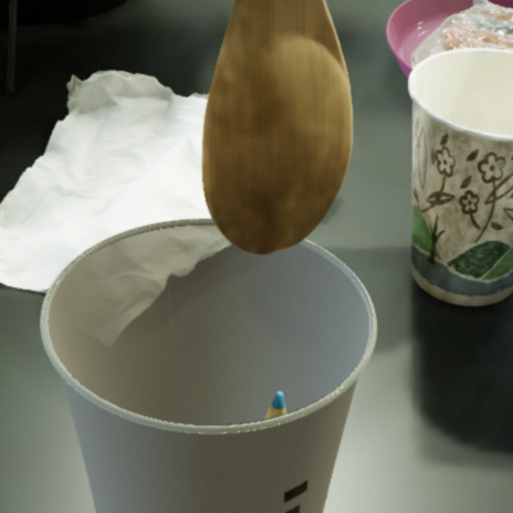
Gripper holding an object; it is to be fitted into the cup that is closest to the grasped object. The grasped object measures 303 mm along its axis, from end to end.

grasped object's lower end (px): (276, 247)
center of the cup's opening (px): (211, 312)
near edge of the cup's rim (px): (204, 424)
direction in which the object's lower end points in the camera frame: [-0.03, 0.70, 0.71]
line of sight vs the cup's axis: 51 degrees
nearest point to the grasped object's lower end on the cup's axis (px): (211, 305)
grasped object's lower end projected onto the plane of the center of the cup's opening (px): (276, 255)
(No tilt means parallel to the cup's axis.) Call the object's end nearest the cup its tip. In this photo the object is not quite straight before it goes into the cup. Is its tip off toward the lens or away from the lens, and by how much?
Away from the lens, 2°
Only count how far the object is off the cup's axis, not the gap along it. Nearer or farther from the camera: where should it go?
nearer
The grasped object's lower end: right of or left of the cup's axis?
right
